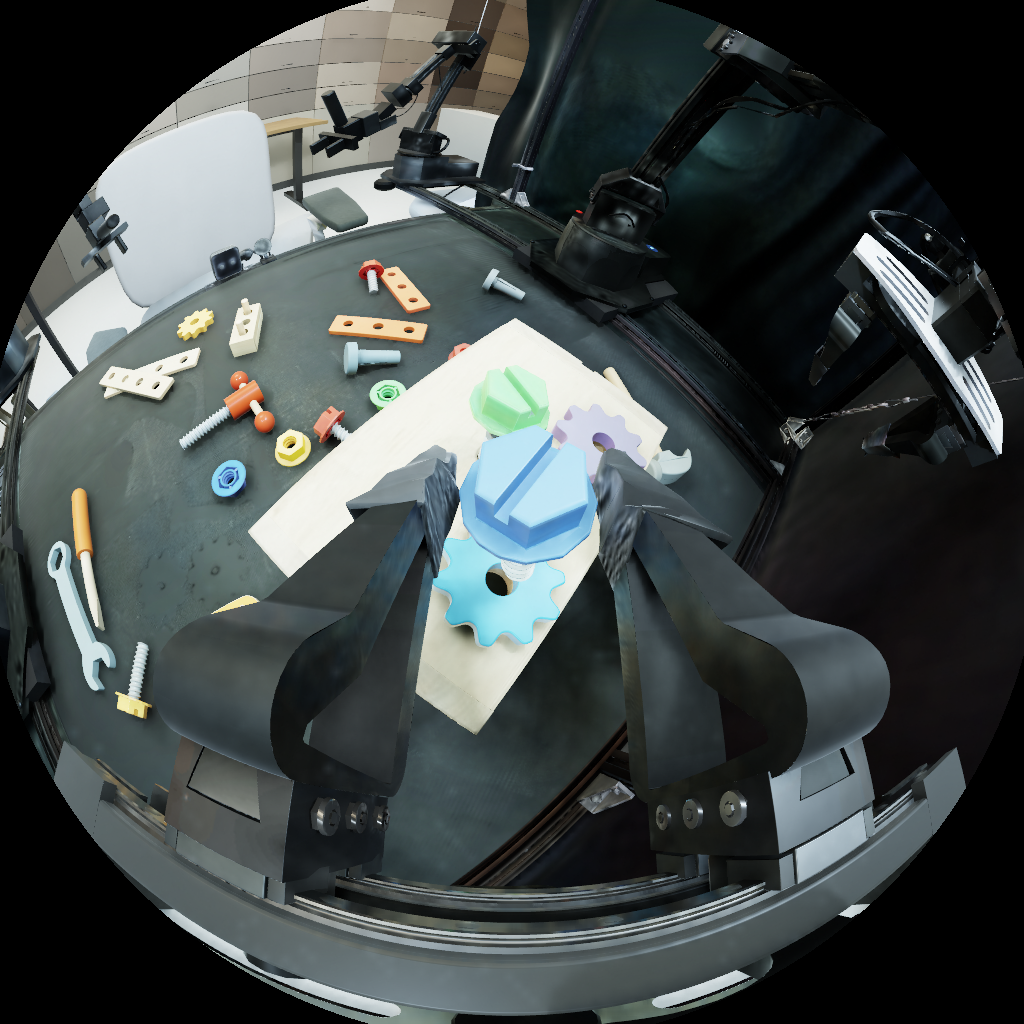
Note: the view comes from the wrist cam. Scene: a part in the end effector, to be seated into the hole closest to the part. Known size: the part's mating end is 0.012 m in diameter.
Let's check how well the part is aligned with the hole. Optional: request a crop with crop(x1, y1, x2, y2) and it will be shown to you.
crop(490, 480, 650, 640)
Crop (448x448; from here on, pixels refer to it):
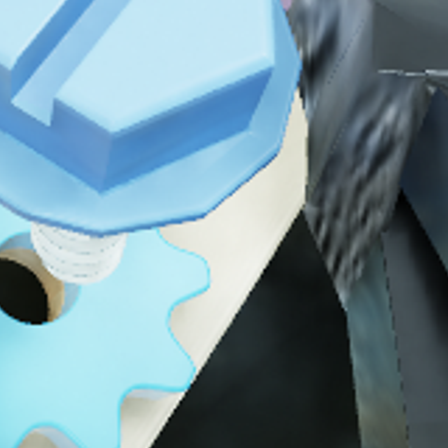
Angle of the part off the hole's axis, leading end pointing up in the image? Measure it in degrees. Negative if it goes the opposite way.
-5
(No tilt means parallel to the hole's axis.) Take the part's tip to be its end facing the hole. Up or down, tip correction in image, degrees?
Up 5°
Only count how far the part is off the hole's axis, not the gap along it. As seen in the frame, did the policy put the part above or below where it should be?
Above
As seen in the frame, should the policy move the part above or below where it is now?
Below
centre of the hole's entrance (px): (34, 278)
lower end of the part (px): (80, 246)
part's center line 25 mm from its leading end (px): (95, 163)
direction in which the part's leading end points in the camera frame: [-0.05, 0.49, 0.87]
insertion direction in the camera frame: [-0.25, 0.40, 0.88]
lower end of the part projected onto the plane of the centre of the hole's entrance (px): (53, 272)
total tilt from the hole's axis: 13°
